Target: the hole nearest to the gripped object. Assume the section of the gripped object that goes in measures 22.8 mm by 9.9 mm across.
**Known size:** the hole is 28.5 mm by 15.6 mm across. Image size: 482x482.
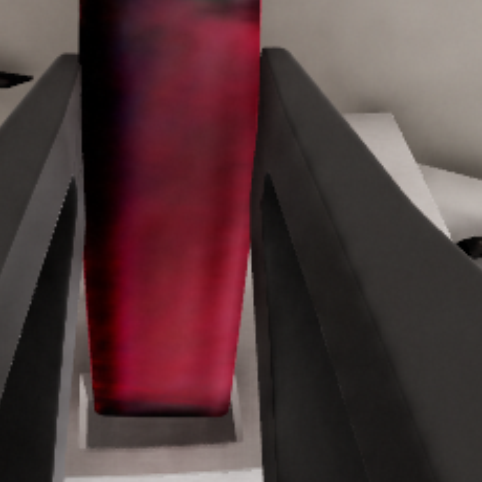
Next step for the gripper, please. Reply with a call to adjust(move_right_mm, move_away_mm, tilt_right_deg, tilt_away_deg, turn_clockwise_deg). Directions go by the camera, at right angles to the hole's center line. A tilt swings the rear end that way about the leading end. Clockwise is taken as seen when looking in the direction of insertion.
adjust(-0.5, -0.2, -2, -14, -3)
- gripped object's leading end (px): [161, 398]
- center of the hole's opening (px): [159, 408]
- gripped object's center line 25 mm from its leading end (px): [160, 289]
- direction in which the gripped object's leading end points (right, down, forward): [-0.03, 0.92, 0.40]
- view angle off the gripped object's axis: 41 degrees
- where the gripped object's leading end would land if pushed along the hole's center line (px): [162, 407]
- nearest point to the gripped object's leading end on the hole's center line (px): [158, 399]
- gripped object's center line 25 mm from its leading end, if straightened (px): [157, 319]
